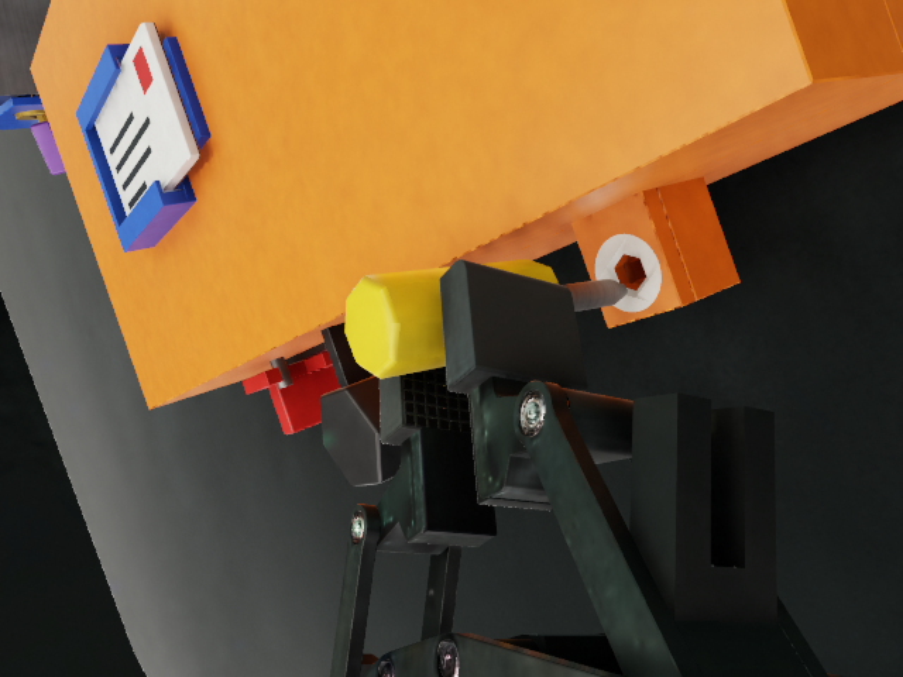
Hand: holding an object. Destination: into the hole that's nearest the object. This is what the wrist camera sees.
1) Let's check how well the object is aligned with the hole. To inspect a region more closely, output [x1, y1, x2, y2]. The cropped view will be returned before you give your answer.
[560, 230, 710, 380]
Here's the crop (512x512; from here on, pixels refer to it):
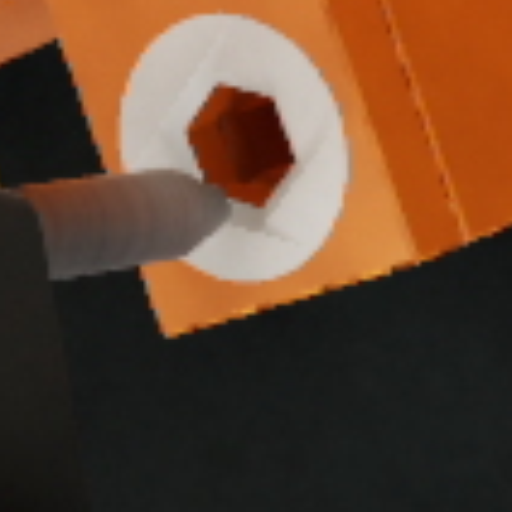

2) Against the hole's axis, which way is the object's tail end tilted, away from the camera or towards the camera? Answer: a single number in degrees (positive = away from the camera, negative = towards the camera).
+1

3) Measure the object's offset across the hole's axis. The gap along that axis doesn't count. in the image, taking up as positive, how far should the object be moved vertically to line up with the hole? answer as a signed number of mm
+3 mm

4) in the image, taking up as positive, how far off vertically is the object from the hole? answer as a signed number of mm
-3 mm

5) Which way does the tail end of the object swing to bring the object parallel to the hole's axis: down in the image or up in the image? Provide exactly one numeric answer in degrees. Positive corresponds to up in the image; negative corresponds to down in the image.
-8

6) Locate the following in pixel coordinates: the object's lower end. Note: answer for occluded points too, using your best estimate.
(216, 206)

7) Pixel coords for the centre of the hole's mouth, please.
(228, 149)

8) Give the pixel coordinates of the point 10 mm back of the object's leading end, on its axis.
(90, 225)

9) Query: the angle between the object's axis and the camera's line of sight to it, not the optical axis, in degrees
40°

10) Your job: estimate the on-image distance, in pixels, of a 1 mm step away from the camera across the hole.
14.8

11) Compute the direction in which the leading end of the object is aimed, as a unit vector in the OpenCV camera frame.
[0.79, -0.13, 0.59]

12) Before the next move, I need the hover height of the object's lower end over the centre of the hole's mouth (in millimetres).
2 mm

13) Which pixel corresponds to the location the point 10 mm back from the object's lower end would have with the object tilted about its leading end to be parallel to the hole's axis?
(101, 248)

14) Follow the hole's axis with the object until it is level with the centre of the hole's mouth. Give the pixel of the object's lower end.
(239, 198)
